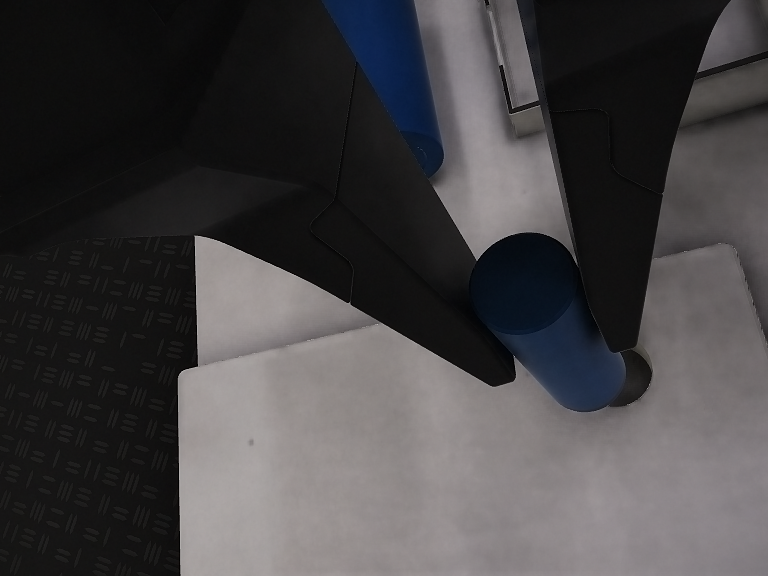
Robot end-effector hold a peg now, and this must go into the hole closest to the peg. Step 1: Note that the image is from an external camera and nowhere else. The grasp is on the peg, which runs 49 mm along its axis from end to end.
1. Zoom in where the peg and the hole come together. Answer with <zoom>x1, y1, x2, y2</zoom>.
<zoom>470, 240, 750, 520</zoom>
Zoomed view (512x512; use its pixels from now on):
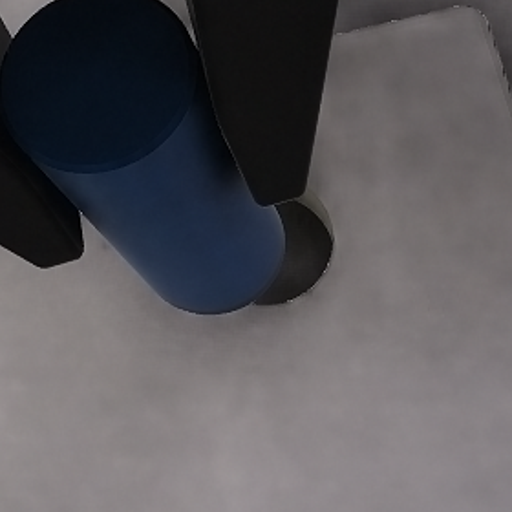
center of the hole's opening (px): (260, 236)
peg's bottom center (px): (209, 244)
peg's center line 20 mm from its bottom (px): (170, 188)
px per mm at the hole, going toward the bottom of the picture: 8.0
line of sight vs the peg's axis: 19°
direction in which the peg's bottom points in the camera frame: [0.43, 0.37, 0.82]
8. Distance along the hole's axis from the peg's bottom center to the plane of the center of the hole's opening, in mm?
Unclear when looking along the axis: about 13 to 31 mm. A side view would settle it.
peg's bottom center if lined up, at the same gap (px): (247, 201)
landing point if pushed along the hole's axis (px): (227, 274)
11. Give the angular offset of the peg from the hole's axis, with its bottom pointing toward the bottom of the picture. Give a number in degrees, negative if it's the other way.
+6
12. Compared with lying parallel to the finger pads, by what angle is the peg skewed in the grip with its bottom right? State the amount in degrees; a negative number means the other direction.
-1
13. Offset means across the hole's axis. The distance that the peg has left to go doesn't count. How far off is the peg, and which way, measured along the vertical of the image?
4.4 mm toward the bottom
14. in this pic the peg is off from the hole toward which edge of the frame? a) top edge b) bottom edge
b
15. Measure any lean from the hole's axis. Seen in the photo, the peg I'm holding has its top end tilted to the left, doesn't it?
Yes
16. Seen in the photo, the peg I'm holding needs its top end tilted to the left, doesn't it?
No
